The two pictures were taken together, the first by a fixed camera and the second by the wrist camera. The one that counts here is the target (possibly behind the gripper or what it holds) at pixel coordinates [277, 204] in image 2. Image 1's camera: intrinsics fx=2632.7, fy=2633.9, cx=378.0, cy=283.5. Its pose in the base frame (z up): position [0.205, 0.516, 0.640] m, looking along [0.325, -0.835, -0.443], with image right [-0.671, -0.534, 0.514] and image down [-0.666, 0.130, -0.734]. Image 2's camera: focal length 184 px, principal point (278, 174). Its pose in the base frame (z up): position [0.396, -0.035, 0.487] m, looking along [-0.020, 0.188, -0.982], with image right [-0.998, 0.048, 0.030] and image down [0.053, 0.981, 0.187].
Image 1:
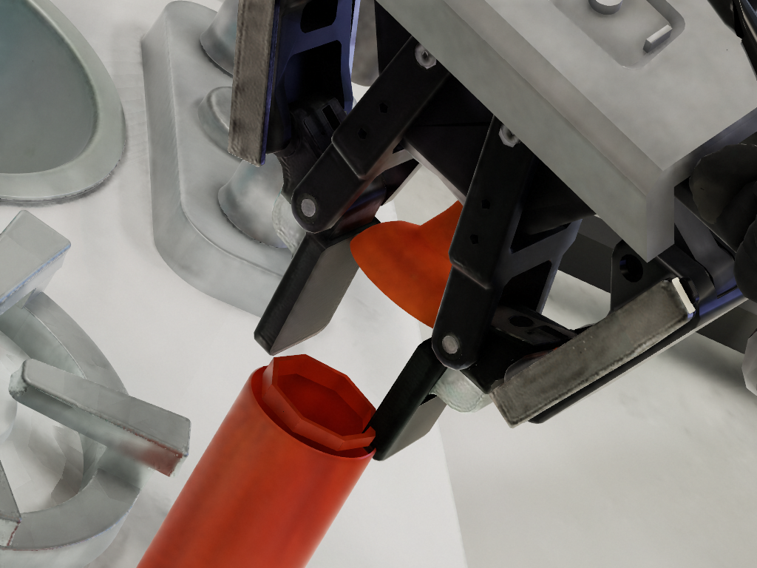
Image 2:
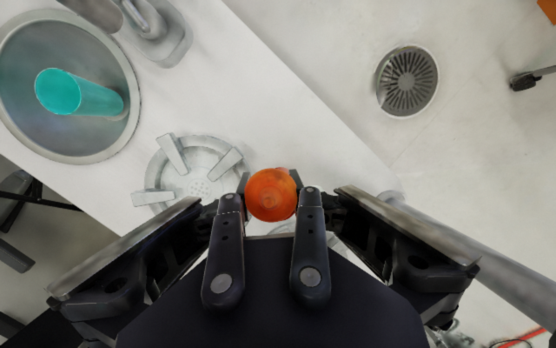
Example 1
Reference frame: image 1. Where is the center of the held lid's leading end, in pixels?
(409, 289)
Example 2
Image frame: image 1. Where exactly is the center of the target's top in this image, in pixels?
(324, 396)
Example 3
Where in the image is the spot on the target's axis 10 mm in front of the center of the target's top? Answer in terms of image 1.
(346, 365)
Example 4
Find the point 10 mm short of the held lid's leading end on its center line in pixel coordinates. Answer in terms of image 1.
(435, 257)
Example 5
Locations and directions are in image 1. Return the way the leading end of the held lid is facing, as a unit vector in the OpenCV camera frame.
[-0.61, 0.73, 0.30]
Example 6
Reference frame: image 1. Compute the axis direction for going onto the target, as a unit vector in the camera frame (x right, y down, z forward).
[-0.51, 0.73, 0.44]
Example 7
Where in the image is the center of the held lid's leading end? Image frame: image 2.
(271, 195)
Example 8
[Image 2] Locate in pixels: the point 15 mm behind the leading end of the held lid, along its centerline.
(271, 198)
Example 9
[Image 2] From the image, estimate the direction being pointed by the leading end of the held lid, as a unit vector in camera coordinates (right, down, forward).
[-0.04, -0.02, 1.00]
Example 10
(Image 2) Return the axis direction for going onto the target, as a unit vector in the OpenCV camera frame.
[-0.03, -0.19, 0.98]
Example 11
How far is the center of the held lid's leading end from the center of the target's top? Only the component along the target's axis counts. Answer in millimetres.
27 mm
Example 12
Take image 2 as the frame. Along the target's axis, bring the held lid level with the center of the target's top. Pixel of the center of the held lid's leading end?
(271, 185)
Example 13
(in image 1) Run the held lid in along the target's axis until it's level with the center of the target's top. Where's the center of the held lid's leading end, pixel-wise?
(350, 372)
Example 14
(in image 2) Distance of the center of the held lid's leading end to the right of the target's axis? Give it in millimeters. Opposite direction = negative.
-5
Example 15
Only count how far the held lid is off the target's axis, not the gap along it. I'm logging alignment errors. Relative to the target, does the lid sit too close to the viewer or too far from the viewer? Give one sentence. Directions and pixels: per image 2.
It sits too close to the viewer.
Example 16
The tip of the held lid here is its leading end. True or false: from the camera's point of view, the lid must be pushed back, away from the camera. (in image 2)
True
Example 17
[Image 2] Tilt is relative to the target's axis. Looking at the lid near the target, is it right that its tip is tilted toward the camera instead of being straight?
No
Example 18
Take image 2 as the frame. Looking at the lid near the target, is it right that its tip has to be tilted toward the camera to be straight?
Yes
